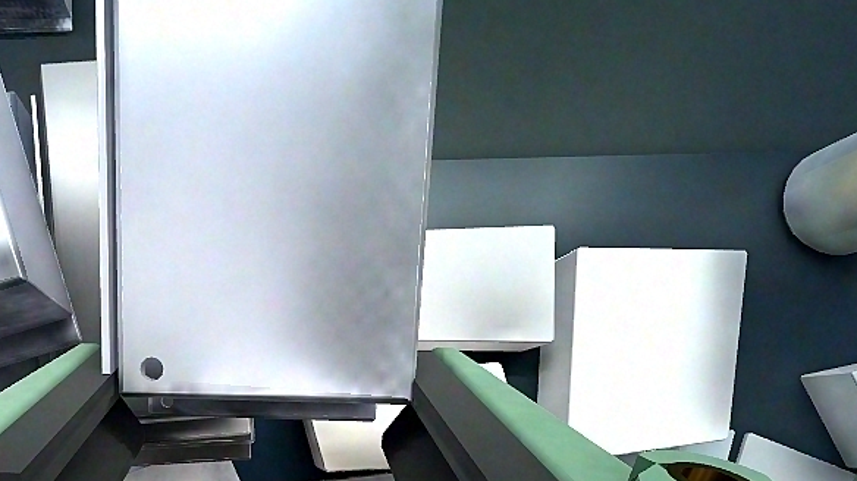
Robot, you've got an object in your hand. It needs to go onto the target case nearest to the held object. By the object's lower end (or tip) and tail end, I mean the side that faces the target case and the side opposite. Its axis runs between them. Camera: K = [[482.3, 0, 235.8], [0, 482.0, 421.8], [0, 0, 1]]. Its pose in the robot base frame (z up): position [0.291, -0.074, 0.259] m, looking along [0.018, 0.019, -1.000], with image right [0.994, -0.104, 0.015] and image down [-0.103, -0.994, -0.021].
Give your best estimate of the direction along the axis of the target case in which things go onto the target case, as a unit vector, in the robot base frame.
[0.00, 0.00, -1.00]
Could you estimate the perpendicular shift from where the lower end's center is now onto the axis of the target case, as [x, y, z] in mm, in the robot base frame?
[-31.4, -0.9, 0.0]
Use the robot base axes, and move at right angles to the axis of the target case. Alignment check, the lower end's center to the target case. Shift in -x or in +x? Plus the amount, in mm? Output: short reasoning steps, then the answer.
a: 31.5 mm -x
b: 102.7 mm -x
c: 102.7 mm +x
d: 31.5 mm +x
Move right ≈ -31.5 mm, along [1.00, 0.02, 0.00]
Move away from the camera ≈ -0.1 mm, along [-0.02, 1.00, 0.00]
x: -31.5 × 1.0 + -0.1 × -0.02 = -31.5 mm
Final answer: a
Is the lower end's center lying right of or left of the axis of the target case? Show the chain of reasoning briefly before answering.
Lower end at (266, 170), target case at (145, 235)
Gap along the axis ≈ 25.1 mm
Pushed straight on, it lands at (259, 220)
Its miss has a component of 115.6 px right
Scale that way ≈ 3.67 px/mm
Offset = 115.6 / 3.67 = 31.5 mm
Final answer: right
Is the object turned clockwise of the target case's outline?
Yes.
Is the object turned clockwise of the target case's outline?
Yes.
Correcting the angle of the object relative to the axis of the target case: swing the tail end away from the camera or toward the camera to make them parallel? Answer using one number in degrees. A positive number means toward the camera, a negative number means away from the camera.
-8
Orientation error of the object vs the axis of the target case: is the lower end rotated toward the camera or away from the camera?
away
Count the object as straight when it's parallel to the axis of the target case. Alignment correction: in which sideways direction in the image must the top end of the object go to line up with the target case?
Right
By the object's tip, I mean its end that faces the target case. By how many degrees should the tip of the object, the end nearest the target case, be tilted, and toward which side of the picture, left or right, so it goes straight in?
7° to the left
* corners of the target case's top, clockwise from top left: (36, 60), (222, 47), (254, 410), (65, 427)
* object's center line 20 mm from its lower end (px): (264, 129)
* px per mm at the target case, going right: 3.7
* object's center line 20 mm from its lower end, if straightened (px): (275, 110)
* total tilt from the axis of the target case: 11°
